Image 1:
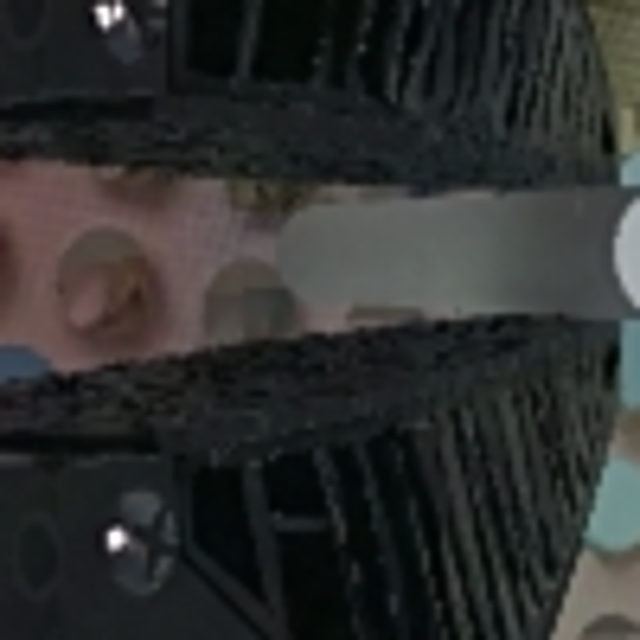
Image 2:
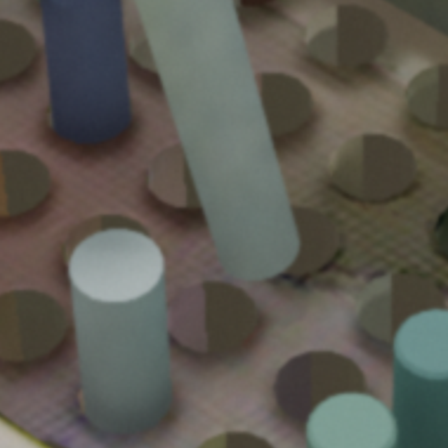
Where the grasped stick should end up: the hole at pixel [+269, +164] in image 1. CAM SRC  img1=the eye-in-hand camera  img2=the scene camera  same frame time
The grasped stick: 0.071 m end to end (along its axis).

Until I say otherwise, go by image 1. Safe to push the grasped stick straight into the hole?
No. Tilt the grasped stick's back end 2° up in the image and 10° farther from the camera, pivoting on its leading end. Move the grasped stick 7.9 mm up in the image. Then slide it straight in.
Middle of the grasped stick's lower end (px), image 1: (317, 253)
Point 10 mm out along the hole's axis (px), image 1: (324, 153)
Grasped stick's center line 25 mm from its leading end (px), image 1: (421, 253)
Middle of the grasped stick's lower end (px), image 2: (260, 252)
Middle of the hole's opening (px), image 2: (294, 240)
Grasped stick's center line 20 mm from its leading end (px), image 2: (217, 110)
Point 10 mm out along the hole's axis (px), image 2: (292, 173)
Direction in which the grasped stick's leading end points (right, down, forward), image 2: [0.16, 0.68, 0.72]
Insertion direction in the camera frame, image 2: [-0.01, 0.67, 0.74]
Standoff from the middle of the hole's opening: 7.0 mm
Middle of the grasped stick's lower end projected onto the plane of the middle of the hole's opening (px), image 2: (261, 298)
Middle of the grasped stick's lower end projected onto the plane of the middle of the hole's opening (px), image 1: (279, 259)
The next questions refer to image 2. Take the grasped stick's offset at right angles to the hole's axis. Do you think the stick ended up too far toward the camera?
Yes
